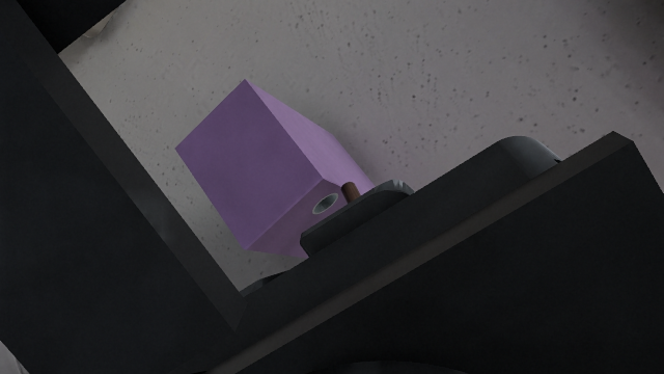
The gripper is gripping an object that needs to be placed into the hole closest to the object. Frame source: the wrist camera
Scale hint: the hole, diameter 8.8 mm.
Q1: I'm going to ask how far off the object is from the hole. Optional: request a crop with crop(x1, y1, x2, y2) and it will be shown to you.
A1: crop(310, 130, 420, 240)
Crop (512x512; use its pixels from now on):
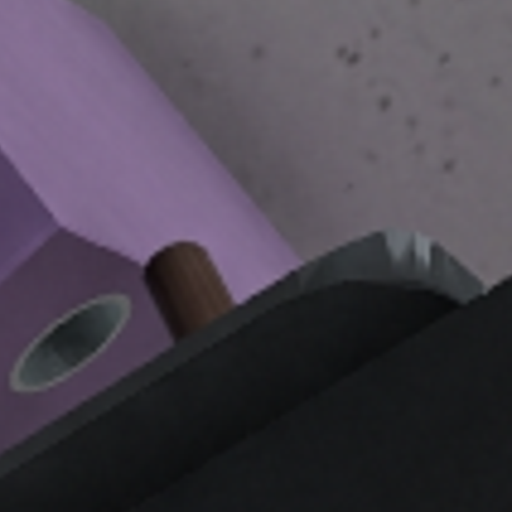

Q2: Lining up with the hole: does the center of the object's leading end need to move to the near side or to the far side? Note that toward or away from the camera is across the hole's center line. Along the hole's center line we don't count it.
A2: Far side

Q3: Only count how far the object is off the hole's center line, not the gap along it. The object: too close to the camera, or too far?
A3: Too close

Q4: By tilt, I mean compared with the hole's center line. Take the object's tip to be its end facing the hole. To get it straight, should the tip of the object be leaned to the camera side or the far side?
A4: Lean it 9° to the camera side.

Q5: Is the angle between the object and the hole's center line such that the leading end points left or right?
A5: Right

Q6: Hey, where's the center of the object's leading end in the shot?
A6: (170, 257)

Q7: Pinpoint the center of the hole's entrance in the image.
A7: (71, 343)

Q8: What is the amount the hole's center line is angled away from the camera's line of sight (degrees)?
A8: 69

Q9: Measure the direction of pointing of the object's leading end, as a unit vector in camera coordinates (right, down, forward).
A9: [-0.39, -0.78, 0.49]

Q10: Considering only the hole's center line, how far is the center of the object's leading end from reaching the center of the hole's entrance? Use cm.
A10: 0.21 cm

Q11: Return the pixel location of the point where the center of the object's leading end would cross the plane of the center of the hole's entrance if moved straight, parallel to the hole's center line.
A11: (152, 234)

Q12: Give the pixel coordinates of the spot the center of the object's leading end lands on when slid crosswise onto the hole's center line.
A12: (88, 365)
